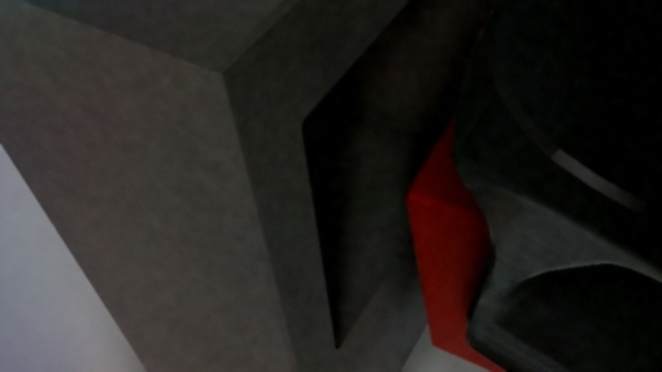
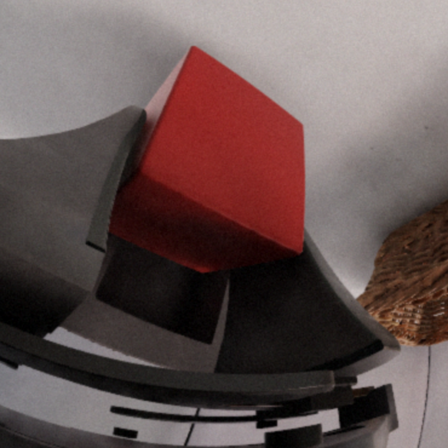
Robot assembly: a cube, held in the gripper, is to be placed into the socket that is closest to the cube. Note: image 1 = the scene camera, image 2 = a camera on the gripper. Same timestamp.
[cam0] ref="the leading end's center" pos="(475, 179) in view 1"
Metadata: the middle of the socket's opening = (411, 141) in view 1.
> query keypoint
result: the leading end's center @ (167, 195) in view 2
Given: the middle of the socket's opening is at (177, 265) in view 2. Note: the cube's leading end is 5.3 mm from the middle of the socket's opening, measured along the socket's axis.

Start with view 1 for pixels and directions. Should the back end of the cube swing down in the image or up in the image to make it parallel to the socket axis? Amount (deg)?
down, 4°
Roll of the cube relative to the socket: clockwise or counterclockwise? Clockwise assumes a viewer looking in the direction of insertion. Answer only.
counterclockwise
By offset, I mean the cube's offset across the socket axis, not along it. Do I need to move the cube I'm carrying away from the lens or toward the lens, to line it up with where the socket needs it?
I need to move it toward the lens.
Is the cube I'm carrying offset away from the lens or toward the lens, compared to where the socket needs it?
It's offset away from the lens.
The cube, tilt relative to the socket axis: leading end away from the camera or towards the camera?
away
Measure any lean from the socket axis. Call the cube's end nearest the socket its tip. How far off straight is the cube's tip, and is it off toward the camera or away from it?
4°, away from the camera
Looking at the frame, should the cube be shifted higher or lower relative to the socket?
Higher
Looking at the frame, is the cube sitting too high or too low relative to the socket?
Too low
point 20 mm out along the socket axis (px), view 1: (537, 187)
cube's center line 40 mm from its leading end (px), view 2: (227, 152)
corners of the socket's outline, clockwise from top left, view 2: (145, 183), (236, 238), (211, 345), (93, 297)
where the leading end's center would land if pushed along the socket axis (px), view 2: (161, 200)
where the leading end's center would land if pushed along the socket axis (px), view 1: (449, 169)
